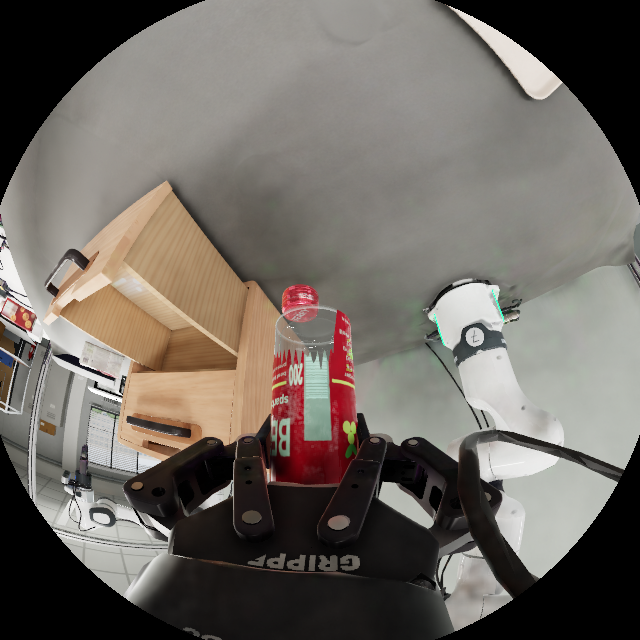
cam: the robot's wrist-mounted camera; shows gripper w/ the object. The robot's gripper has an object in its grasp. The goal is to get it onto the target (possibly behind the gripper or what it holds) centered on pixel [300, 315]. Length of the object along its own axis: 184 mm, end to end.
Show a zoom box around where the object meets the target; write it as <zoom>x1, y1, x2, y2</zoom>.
<zoom>200, 280, 390, 470</zoom>
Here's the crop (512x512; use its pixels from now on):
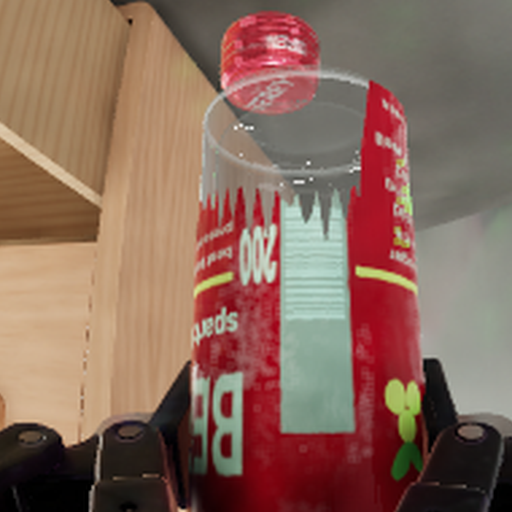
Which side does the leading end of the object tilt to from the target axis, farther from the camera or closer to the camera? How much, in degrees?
3° farther
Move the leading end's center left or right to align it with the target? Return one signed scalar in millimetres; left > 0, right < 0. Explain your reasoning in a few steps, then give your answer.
Leading end at (303, 115), target at (269, 94)
Gap along the axis ≈ 6.5 mm
Pushed straight on, it lands at (303, 95)
Its miss has a component of 34.0 px right
Scale that way ≈ 3.61 px/mm
Offset = 34.0 / 3.61 = 9.4 mm
Answer: 9.4
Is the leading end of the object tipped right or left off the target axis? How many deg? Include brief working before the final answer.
Leading end at (303, 115)
50 mm back along its center line: (305, 295)
If it were straight, that would be at (305, 297)
The difference has a component of 0.5 px left
At about 4.21 px/mm, that's 0.5 / 4.21 = 0.1 mm
Its tail end leans asin(0.1 / 50) = 0° that way
Answer: 0°
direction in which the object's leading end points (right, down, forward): [-0.02, -0.84, 0.54]
